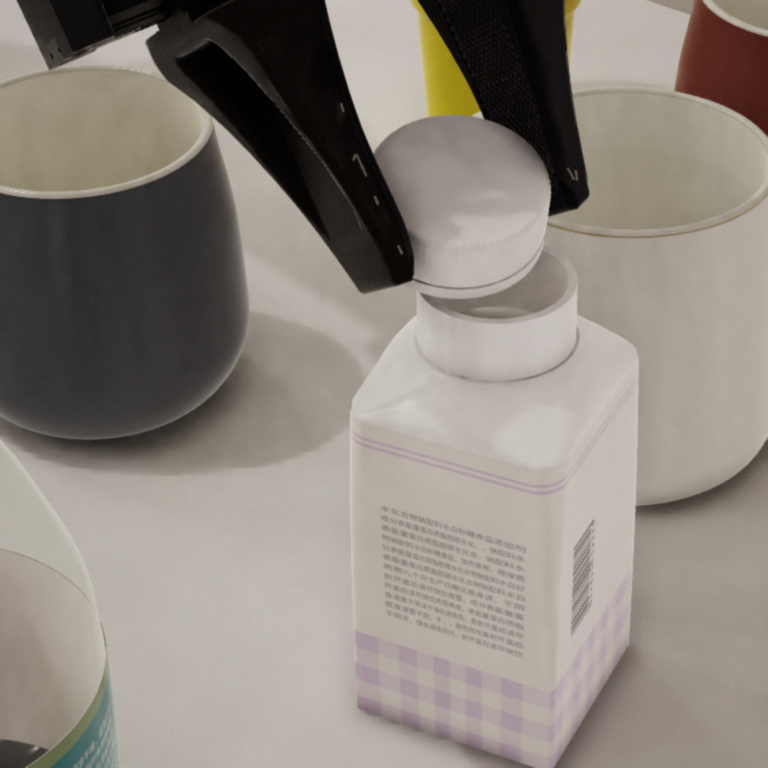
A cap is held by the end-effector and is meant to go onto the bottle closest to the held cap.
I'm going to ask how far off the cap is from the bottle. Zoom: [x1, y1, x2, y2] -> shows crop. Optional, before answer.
[200, 110, 630, 540]
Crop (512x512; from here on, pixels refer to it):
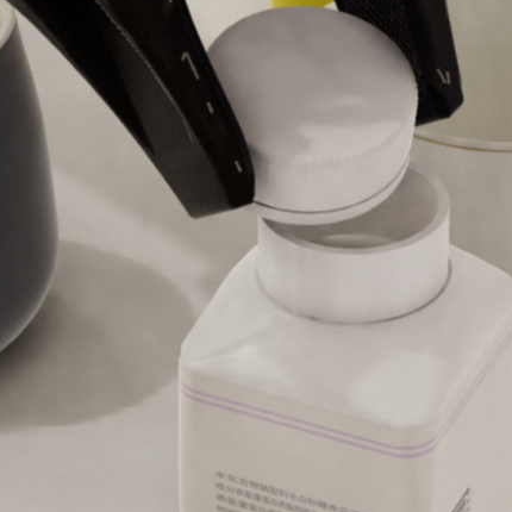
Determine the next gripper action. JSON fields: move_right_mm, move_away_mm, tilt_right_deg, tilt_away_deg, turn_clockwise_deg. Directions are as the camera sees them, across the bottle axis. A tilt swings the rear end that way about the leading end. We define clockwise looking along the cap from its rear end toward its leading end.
{"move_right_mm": 10.0, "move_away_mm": -7.6, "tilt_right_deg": -5, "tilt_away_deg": 17, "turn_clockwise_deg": 0}
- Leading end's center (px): (301, 140)
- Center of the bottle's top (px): (353, 201)
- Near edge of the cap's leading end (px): (297, 224)
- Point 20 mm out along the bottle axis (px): (353, 111)
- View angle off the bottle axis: 57 degrees
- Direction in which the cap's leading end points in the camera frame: [-0.06, 0.61, 0.79]
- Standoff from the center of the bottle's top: 8.9 mm
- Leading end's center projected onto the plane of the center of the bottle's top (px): (301, 180)
